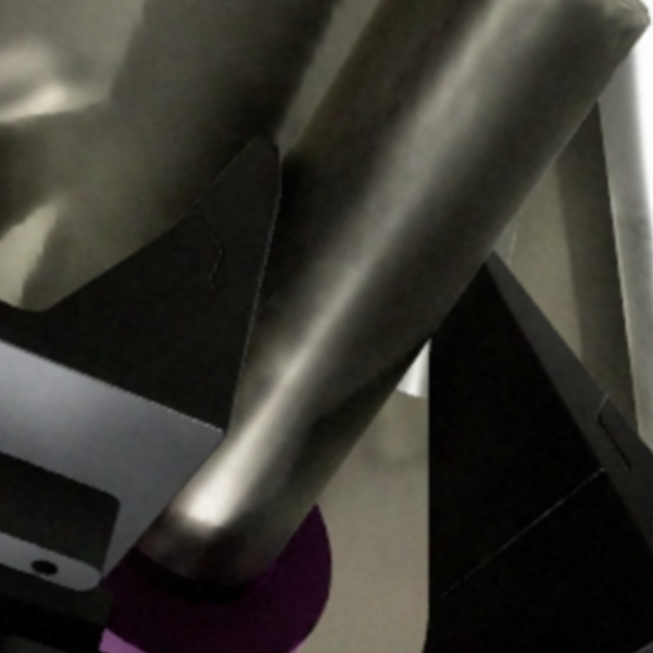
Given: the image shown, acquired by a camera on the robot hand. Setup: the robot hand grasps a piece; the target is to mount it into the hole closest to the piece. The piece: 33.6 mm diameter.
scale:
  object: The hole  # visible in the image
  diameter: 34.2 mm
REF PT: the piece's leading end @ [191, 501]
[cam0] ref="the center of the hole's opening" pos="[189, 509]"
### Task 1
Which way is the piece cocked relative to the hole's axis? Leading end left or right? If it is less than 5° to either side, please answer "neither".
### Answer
neither
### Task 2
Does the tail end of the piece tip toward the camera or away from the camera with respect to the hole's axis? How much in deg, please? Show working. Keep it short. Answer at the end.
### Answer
If it were straight, the piece would be seen about 47° from end-on
It's seen about 50° from end-on
Its tail end leans 50 - 47 = 3° away from the camera, so its leading end points toward the camera
Answer: away, 3°
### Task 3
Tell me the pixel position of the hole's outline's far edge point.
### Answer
[227, 450]
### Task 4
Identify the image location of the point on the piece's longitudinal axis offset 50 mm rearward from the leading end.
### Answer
[337, 278]
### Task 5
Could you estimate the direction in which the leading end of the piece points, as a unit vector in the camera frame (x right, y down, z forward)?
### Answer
[-0.49, 0.82, 0.30]
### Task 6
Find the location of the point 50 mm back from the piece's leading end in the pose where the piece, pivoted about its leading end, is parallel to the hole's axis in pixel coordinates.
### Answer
[330, 284]
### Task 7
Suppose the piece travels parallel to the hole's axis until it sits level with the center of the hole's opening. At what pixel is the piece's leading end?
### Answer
[188, 506]
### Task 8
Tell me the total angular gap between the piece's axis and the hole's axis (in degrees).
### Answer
3°
